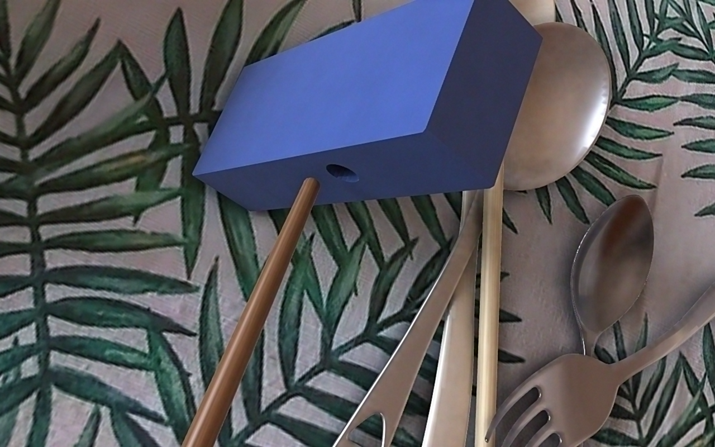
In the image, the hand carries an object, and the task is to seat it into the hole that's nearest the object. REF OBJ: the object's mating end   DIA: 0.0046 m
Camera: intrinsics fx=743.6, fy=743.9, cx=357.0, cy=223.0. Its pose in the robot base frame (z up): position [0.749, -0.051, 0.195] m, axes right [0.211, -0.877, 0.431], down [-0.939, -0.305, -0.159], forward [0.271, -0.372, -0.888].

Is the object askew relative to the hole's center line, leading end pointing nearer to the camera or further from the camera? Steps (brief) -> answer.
If it were straight, the object would be seen about 69° from end-on
It's seen about 65° from end-on
Its tail end leans 69 - 65 = 4° nearer to the camera, so its leading end points further from the camera
So: further

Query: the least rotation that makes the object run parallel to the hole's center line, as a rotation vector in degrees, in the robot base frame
[-1, -4, 2]

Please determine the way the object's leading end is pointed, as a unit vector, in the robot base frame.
[0.98, -0.19, -0.07]

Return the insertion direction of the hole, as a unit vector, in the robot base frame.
[0.99, -0.16, 0.00]

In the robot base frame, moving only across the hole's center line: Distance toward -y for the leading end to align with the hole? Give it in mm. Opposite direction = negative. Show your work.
Move to the right ≈ 4.9 mm, along [-0.15, -0.95, 0.28]
Move further from the camera ≈ -0.2 mm, along [-0.04, -0.28, -0.96]
y: 4.9 × -0.95 + -0.2 × -0.28 = -4.6 mm
So: +4.6

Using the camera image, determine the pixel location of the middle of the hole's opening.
(342,173)

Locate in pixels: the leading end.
(314,180)

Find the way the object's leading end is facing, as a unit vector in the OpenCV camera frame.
[0.34, -0.85, 0.40]

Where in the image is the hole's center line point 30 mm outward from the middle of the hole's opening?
(289,303)

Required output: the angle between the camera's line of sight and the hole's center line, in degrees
68

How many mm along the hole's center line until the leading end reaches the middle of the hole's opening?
3.9 mm

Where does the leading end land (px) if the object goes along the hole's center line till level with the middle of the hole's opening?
(320,164)
